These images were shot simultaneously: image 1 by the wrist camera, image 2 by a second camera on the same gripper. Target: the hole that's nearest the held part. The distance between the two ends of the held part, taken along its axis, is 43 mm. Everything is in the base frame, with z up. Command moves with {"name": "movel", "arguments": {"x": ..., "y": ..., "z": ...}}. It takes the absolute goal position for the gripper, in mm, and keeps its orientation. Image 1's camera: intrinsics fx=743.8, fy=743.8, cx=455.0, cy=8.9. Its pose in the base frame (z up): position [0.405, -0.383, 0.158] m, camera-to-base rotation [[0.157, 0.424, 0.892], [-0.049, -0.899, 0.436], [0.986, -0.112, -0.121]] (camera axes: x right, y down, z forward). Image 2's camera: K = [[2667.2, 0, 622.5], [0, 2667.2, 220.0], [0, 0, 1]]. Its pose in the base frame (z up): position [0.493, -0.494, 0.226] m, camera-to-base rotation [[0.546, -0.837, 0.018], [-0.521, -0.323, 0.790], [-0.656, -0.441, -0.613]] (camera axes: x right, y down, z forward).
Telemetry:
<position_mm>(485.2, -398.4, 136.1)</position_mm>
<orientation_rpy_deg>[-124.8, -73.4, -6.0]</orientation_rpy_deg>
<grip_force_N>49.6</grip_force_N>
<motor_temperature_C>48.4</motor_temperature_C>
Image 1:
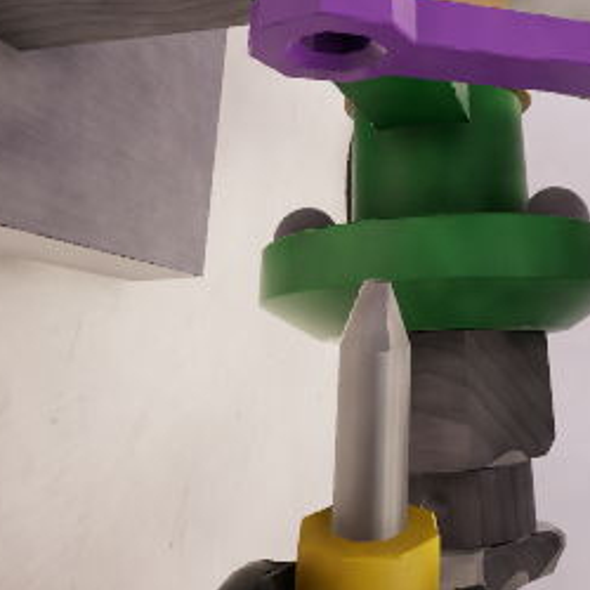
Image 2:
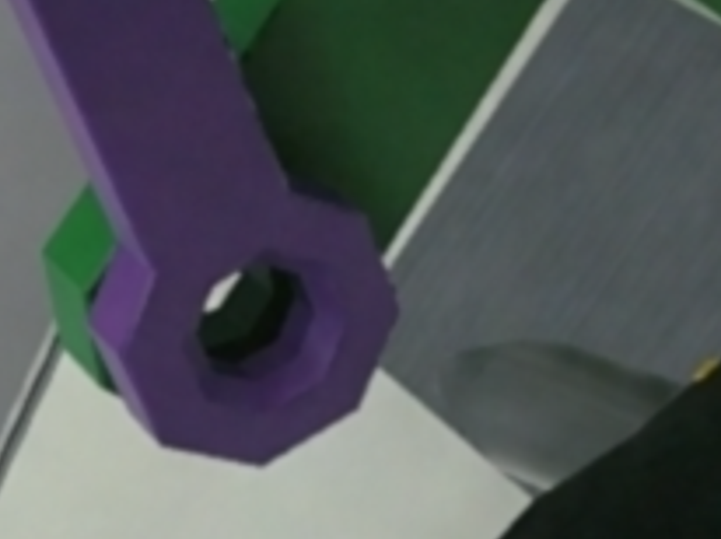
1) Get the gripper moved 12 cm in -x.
{"name": "movel", "arguments": {"x": 365.2, "y": -398.4, "z": 136.1}}
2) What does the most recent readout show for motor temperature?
48.4 C
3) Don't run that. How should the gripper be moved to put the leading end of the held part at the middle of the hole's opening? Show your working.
Now at (485.2, -398.4, 136.1)
Move by (-5.4, 23.6, -3.3)
x: 485.2 - 5.4 = 479.8
y: -398.4 + 23.6 = -374.8
z: 136.1 - 3.3 = 132.8
So: {"name": "movel", "arguments": {"x": 479.8, "y": -374.8, "z": 132.8}}
